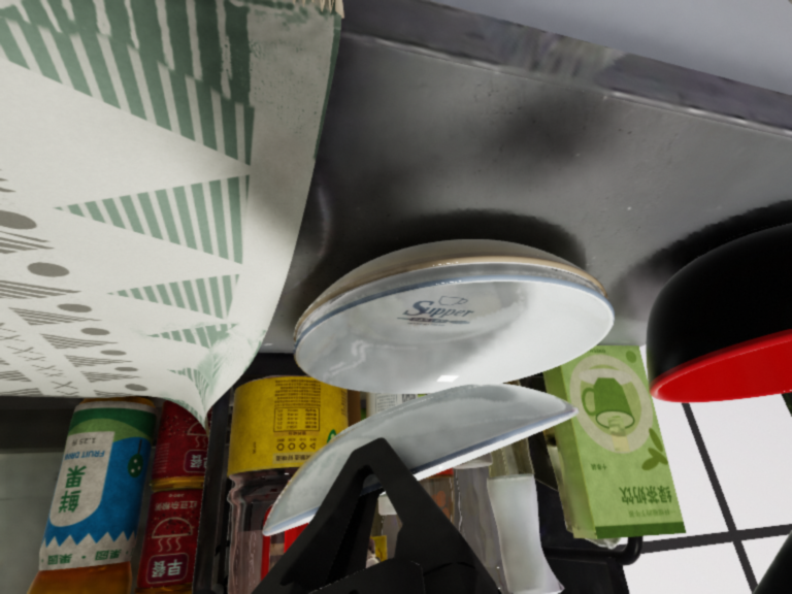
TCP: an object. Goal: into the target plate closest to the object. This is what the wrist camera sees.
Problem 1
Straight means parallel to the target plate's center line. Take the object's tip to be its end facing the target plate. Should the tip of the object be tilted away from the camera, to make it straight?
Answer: Yes
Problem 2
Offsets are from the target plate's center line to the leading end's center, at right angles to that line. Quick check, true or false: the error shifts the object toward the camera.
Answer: True
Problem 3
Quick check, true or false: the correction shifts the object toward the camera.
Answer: False
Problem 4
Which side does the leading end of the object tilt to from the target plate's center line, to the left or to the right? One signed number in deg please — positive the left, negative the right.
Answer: 14.9
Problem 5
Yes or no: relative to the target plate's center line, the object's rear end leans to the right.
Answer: yes
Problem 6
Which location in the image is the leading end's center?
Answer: (406, 416)
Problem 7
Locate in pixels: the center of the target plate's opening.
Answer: (450, 353)
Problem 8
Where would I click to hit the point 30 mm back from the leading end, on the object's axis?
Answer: (425, 471)
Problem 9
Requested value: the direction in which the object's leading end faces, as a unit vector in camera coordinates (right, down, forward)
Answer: [-0.33, -0.86, 0.39]
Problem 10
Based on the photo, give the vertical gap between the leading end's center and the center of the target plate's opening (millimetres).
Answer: 42 mm
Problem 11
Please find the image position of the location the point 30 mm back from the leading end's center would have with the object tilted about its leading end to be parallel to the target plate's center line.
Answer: (411, 474)
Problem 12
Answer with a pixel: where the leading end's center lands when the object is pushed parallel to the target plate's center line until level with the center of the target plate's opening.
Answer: (400, 346)
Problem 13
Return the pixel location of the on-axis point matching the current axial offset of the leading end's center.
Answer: (459, 419)
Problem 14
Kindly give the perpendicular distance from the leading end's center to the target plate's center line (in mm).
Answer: 38 mm
